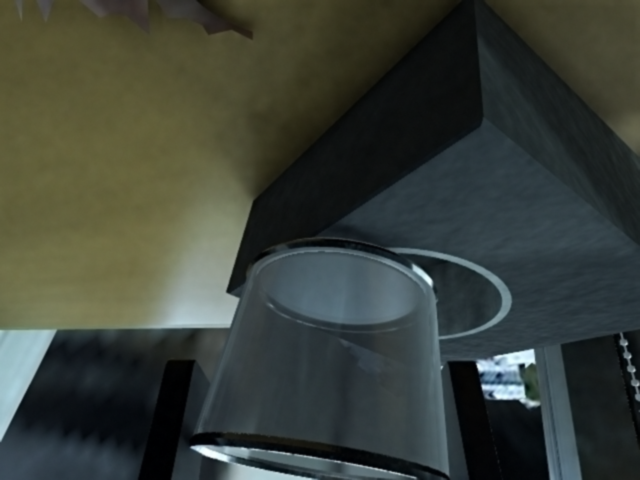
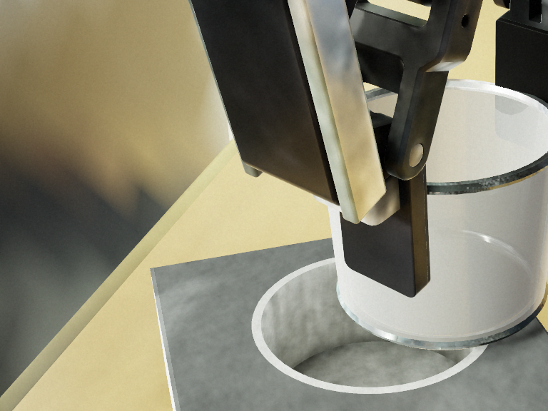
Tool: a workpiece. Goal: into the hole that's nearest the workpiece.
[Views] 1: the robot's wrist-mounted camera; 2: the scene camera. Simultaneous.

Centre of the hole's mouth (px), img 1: (400, 302)
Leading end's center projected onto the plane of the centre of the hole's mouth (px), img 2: (440, 295)
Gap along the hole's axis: 0.9 mm
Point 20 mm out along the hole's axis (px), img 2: (369, 254)
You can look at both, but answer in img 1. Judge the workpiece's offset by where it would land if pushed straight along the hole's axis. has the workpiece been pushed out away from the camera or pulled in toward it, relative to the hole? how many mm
pulled in toward the camera, 9.9 mm
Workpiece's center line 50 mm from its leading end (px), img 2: (439, 131)
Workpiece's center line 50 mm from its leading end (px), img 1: (317, 465)
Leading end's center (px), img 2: (440, 292)
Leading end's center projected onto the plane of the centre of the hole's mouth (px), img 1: (341, 282)
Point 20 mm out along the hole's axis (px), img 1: (396, 363)
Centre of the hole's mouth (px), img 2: (371, 316)
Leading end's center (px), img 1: (340, 284)
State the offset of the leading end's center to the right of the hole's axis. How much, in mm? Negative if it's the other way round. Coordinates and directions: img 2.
19.0
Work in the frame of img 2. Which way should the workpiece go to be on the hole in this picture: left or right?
left
